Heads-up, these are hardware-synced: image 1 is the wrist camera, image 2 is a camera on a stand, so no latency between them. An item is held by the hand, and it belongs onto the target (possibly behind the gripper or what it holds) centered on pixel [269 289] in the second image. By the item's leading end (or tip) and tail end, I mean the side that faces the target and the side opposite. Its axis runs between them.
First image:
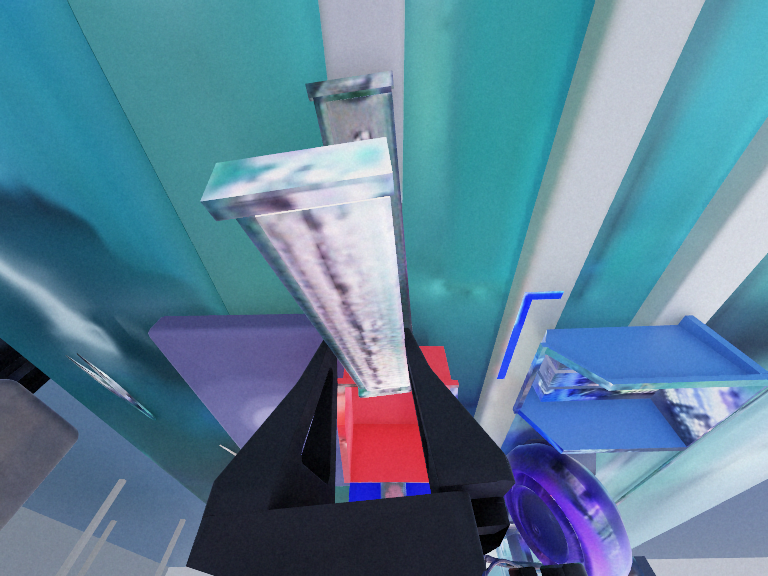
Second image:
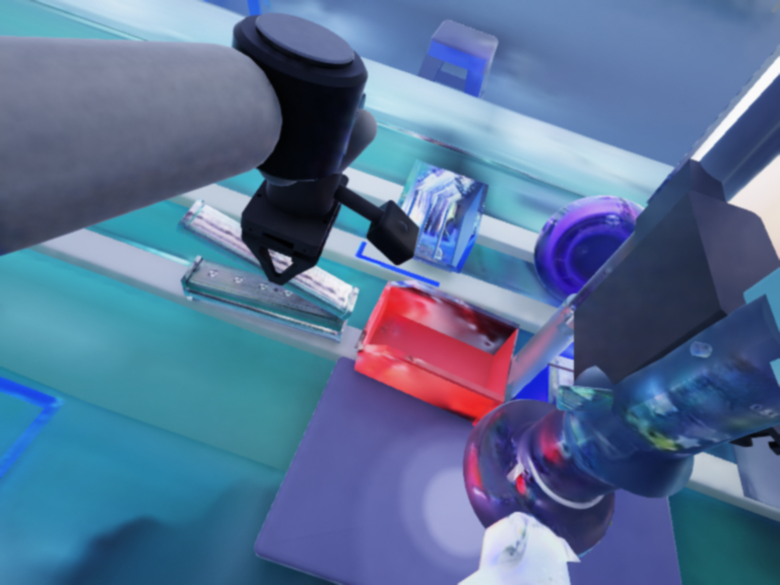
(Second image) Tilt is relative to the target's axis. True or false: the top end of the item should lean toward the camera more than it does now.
False
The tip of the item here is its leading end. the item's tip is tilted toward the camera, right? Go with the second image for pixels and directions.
no
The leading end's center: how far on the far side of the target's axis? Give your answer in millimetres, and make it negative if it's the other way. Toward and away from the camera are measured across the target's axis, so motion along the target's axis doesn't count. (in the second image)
-11.5
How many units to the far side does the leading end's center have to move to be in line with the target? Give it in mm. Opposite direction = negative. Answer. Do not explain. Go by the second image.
11.5
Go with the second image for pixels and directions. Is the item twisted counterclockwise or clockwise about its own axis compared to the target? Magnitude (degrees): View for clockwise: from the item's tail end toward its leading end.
0°
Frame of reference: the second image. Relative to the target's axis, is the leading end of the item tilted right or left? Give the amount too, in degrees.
left, 20°
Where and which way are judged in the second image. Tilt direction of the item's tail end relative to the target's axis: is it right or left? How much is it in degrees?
right, 20°
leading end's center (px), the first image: (364, 325)
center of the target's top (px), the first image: (381, 254)
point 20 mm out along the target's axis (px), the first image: (381, 271)
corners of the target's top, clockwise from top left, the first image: (324, 101), (393, 91), (413, 342), (374, 345)
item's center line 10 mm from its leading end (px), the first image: (366, 343)
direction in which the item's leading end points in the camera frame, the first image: [-0.09, -0.83, 0.55]
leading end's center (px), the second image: (272, 265)
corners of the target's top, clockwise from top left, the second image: (204, 258), (344, 299), (337, 321), (190, 278)
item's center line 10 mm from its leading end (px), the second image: (276, 260)
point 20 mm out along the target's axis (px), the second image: (269, 278)
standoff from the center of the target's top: 55.6 mm
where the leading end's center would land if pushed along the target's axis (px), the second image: (273, 297)
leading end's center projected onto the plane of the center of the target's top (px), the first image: (369, 266)
